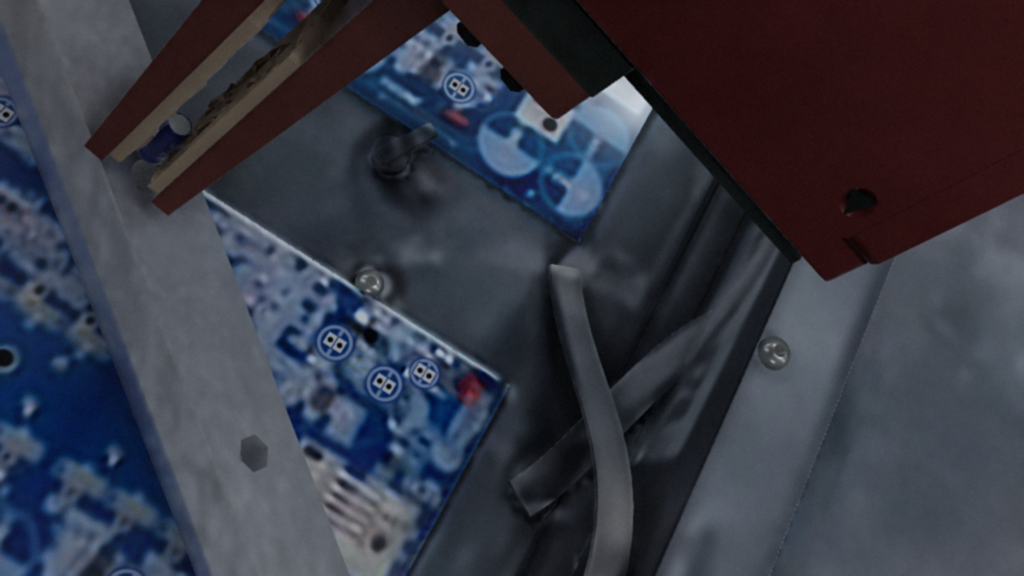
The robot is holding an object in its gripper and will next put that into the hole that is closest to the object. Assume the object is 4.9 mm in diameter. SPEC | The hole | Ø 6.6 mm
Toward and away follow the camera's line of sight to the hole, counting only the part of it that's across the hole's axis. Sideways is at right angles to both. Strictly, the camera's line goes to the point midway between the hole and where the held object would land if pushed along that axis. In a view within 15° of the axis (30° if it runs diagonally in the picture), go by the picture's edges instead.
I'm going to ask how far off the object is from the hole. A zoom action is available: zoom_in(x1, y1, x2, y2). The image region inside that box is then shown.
zoom_in(90, 90, 230, 230)
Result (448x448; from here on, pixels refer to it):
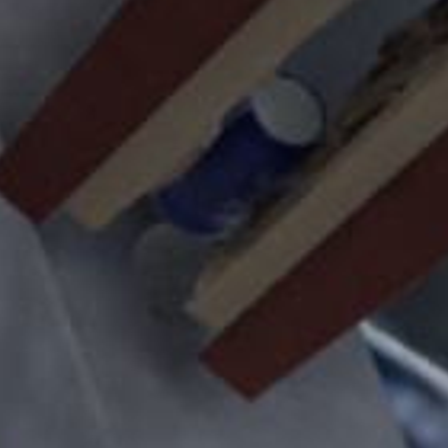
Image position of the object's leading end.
[191, 198]
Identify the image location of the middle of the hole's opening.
[188, 281]
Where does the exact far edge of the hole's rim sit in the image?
[227, 256]
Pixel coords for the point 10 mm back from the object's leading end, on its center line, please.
[280, 118]
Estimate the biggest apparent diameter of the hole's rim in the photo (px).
131
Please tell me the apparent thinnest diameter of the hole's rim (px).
92
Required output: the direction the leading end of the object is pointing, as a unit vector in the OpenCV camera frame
[-0.67, 0.31, 0.67]
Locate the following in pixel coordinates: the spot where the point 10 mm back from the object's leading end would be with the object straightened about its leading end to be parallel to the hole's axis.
[314, 120]
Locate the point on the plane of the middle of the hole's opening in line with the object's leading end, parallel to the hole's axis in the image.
[165, 215]
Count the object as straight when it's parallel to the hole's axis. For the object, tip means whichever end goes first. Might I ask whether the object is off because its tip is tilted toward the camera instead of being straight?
No
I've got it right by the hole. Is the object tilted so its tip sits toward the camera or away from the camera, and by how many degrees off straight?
Tip away from the camera, 10°
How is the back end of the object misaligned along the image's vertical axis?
Tilted up
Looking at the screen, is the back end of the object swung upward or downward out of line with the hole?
upward
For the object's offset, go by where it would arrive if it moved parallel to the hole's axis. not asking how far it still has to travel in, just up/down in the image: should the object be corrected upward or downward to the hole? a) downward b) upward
a
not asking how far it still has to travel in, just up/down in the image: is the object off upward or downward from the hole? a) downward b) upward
b
